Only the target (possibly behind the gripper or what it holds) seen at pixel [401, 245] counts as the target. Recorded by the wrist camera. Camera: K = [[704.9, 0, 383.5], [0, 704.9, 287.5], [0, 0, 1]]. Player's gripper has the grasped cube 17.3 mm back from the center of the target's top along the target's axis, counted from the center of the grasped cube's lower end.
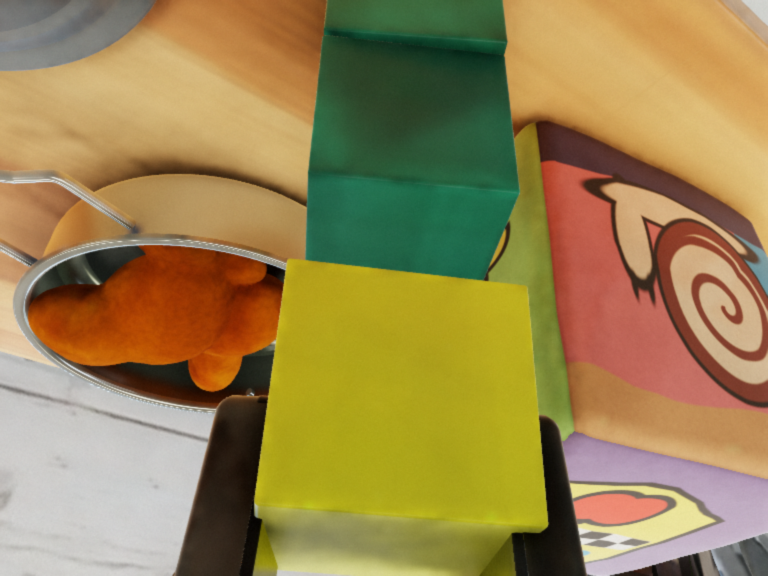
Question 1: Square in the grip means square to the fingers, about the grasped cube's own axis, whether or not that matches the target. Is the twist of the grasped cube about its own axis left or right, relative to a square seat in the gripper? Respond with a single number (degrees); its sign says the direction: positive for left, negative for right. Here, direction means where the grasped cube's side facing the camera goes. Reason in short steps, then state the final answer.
Across its leading end, its midline runs from (283, 320) to (494, 343)
Square in the fingers, that would run from (283, 325) to (496, 338)
So it's rolled about 6° right
Answer: -6
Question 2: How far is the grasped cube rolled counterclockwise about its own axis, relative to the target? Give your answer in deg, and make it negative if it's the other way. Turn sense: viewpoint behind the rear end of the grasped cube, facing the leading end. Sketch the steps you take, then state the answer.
Across its leading end, its midline runs from (283, 320) to (494, 343)
Matched to the target, that would run from (283, 322) to (495, 341)
So it's rolled about 2° clockwise
Answer: -2
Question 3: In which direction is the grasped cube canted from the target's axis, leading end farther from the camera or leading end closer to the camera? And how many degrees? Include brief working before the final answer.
If it were straight, the grasped cube would be seen about 60° from end-on
It's seen about 61° from end-on
Its rear end leans 61 - 60 = 1° farther from the camera, so its leading end points closer to the camera
Answer: 1 deg closer
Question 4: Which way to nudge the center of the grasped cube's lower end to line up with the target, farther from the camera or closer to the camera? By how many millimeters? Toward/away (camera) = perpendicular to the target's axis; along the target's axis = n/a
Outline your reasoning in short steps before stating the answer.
Leading end at (390, 332), target at (401, 245)
Gap along the axis ≈ 17.3 mm
Pushed straight on, it lands at (392, 230)
Its miss has a component of 14.6 px closer to the camera
Scale that way ≈ 4.04 px/mm
Offset = 14.6 / 4.04 = 3.6 mm
Answer: 3.6 mm farther
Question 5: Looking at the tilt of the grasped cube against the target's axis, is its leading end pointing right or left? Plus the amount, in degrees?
1 deg right
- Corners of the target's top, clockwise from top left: (307, 171), (522, 191), (475, 303), (302, 289)
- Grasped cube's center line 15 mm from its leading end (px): (386, 438)
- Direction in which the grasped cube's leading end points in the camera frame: [0.04, -0.84, 0.54]
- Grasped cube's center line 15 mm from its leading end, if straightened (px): (388, 437)
